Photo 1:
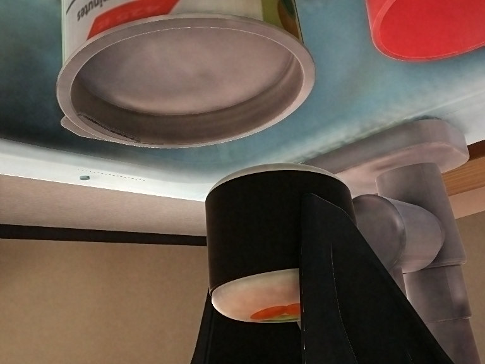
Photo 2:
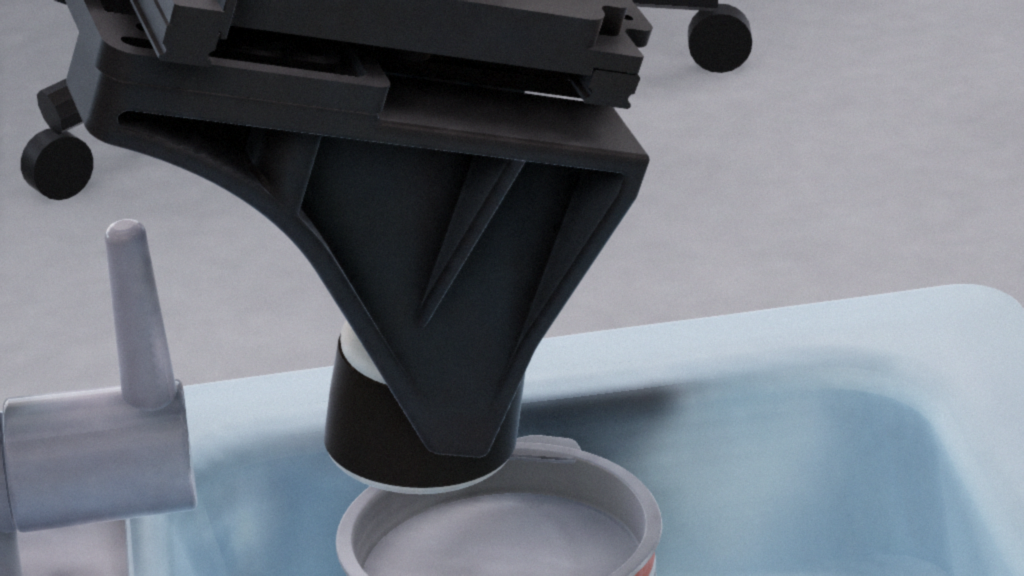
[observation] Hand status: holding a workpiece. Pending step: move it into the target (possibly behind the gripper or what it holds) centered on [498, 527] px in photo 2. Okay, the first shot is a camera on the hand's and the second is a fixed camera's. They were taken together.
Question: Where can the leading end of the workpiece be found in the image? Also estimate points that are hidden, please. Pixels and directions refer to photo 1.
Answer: (277, 185)
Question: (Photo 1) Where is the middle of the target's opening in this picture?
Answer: (191, 99)
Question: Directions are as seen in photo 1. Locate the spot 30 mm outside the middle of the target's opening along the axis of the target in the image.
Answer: (203, 207)
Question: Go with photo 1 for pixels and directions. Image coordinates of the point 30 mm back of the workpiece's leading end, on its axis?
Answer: (293, 301)
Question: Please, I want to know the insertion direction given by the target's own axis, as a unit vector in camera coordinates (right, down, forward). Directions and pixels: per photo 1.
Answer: [-0.14, -0.95, 0.29]
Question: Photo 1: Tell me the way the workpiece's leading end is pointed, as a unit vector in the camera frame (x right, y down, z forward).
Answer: [-0.09, -0.88, 0.46]
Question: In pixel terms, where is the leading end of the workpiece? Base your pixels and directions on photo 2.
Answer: (417, 458)
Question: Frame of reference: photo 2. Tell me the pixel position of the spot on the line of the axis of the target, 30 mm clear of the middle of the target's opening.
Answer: (487, 400)
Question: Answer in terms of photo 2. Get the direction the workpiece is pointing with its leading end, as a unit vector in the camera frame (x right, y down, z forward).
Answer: [-0.11, 0.85, 0.52]
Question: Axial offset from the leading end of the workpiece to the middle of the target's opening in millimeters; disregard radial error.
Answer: 25.7 mm
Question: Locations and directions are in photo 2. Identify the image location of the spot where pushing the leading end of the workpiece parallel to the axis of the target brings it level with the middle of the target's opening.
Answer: (427, 568)
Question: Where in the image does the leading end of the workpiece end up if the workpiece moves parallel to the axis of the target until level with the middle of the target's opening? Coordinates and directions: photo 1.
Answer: (262, 97)
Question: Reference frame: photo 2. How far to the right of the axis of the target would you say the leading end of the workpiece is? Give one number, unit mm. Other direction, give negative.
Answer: -15.0
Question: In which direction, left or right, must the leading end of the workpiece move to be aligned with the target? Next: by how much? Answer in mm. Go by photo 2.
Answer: Right, 15.0 mm
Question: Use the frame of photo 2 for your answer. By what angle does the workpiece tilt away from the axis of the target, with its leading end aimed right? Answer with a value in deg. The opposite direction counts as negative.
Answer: -10
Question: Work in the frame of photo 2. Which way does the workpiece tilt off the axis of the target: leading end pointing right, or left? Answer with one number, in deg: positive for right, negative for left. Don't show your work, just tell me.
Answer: -10
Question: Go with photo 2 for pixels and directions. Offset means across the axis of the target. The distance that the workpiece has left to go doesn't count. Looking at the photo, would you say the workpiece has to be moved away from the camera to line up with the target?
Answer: Yes
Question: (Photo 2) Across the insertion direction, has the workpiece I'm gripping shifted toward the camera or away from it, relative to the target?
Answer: It has shifted toward the camera.
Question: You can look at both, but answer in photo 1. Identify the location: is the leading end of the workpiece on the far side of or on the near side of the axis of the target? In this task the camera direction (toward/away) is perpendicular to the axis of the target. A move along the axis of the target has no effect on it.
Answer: Far side
